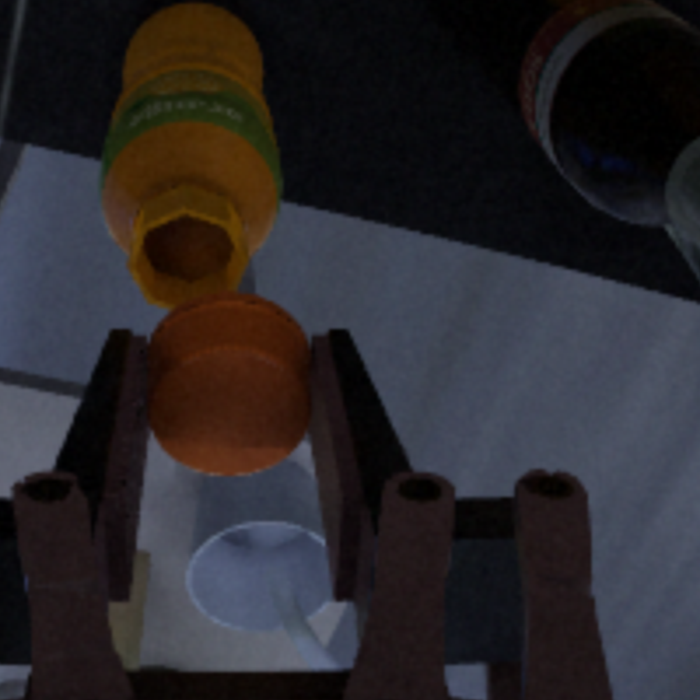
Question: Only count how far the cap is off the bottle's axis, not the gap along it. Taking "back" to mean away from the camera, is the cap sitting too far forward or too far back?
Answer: too far back
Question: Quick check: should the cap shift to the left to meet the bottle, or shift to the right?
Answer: It should shift to the left.
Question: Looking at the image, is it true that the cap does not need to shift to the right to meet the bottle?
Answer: Yes
